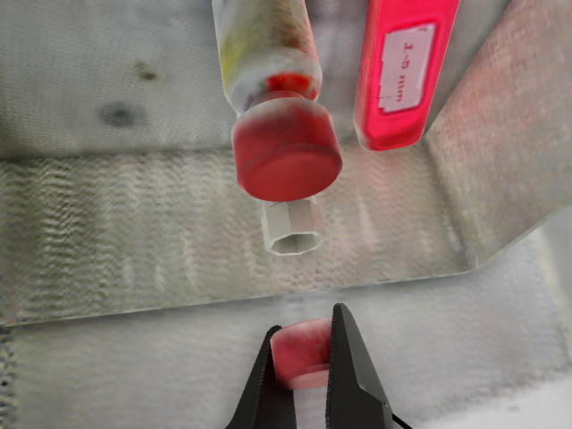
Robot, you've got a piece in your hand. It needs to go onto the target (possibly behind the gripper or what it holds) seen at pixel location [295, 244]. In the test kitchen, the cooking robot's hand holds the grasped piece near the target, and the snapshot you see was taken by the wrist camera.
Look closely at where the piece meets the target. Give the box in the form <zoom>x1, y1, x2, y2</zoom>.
<zoom>200, 219, 410, 429</zoom>
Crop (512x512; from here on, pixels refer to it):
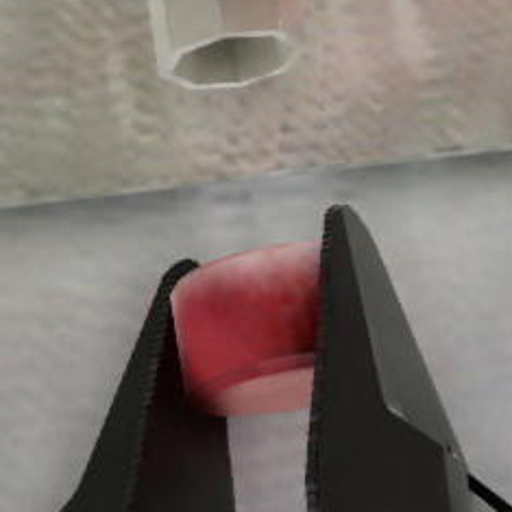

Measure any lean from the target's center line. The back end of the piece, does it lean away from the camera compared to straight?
No

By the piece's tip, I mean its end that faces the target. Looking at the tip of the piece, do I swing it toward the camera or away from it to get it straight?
Toward

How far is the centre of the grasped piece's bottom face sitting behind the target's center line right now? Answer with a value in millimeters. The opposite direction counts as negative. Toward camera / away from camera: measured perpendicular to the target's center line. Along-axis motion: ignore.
6.6

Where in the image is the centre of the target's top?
(232,61)

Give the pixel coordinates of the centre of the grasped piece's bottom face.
(268,276)

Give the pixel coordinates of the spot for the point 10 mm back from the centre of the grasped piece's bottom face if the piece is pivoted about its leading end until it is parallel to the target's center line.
(284,365)

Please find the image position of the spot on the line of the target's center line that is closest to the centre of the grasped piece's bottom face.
(268,263)

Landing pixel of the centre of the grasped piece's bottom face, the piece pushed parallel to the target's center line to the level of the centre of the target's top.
(234,81)
